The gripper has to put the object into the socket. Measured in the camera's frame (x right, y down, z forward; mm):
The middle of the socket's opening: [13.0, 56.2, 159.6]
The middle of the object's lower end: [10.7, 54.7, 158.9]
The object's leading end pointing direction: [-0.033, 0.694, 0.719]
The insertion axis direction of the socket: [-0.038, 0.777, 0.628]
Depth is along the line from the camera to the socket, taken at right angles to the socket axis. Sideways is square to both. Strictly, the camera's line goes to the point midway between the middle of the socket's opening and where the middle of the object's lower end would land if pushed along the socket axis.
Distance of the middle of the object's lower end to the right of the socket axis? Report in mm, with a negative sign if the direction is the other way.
-2
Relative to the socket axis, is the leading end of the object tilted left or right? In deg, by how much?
left, 1°
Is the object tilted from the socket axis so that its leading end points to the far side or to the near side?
far side
